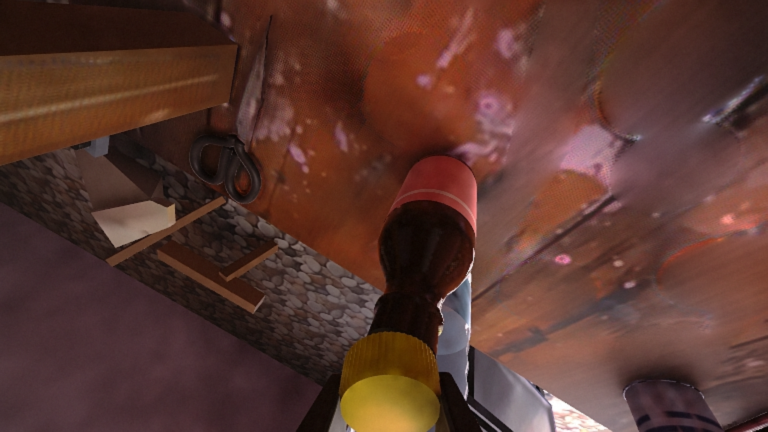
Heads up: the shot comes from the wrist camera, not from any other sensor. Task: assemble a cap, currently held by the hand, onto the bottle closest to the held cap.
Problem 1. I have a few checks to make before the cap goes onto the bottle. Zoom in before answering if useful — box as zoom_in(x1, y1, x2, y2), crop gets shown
zoom_in(320, 292, 460, 432)
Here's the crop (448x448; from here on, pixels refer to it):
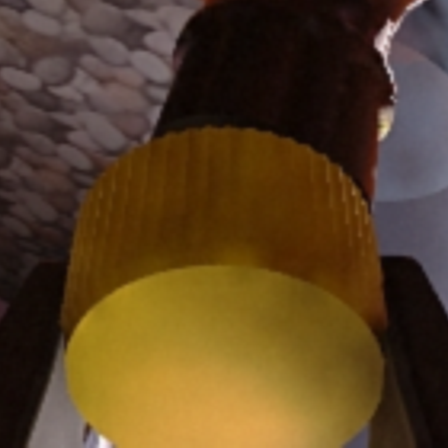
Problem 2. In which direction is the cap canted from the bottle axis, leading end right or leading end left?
Left
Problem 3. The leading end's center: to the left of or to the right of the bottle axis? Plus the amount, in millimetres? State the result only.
Left, 1.8 mm
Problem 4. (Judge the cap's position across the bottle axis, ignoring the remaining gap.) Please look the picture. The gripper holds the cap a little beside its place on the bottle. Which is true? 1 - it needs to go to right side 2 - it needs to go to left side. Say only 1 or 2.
1
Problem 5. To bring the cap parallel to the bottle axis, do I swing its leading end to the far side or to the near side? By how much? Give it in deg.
Near side, 14°
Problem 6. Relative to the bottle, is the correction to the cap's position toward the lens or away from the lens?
Toward the lens
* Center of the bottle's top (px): [254, 189]
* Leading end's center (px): [224, 239]
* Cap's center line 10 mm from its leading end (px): [224, 334]
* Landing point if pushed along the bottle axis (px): [237, 191]
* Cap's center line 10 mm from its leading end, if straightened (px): [198, 341]
